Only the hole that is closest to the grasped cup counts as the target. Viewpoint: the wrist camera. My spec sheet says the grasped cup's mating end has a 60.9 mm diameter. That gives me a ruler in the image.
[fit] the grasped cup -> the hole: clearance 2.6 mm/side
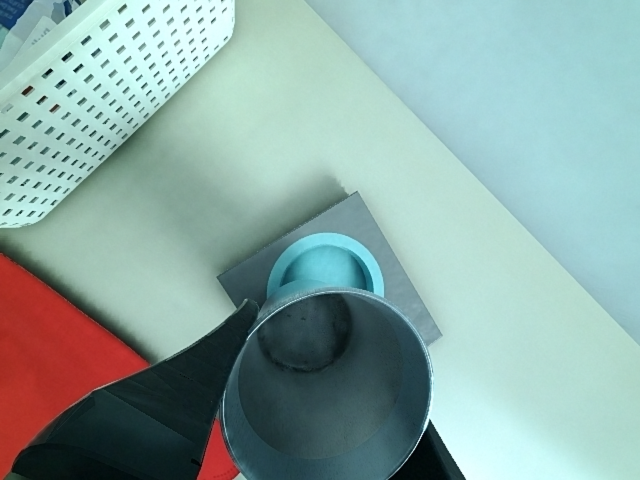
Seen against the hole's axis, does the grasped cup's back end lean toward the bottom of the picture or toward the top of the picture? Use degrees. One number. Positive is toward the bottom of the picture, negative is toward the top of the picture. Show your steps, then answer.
Leading end at (305, 326)
50 mm back along its center line: (319, 361)
If it were straight, that would be at (322, 355)
The difference has a component of 5.5 px toward the bottom of the picture
At about 2.25 px/mm, that's 5.5 / 2.25 = 2.4 mm
Its back end leans asin(2.4 / 50) = 3° that way, so its leading end points toward the top of the picture
Final answer: 3
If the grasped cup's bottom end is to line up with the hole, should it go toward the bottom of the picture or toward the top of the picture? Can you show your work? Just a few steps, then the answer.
Leading end at (305, 326), hole at (328, 292)
Gap along the axis ≈ 10.3 mm
Pushed straight in, it lands at (302, 321)
Its miss has a component of 28.0 px toward the bottom of the picture
Scale that way ≈ 1.5 px/mm
Offset = 28.0 / 1.5 = 18.7 mm
Final answer: up
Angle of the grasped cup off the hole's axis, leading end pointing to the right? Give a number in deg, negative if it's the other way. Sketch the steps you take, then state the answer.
Leading end at (305, 326)
50 mm back along its center line: (319, 361)
If it were straight, that would be at (322, 355)
The difference has a component of 2.6 px to the left
At about 2.17 px/mm, that's 2.6 / 2.17 = 1.2 mm
Its back end leans asin(1.2 / 50) = 1° that way, so its leading end points to the right
Final answer: 1
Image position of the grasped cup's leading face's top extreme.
(305, 280)
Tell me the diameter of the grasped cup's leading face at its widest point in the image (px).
94
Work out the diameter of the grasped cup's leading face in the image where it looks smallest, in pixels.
88
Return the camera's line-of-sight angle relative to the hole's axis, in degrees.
16
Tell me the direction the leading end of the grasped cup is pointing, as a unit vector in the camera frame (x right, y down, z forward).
[-0.18, -0.02, 0.98]
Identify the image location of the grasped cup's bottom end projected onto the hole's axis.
(331, 295)
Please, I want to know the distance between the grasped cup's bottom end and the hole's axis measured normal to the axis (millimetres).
25.3
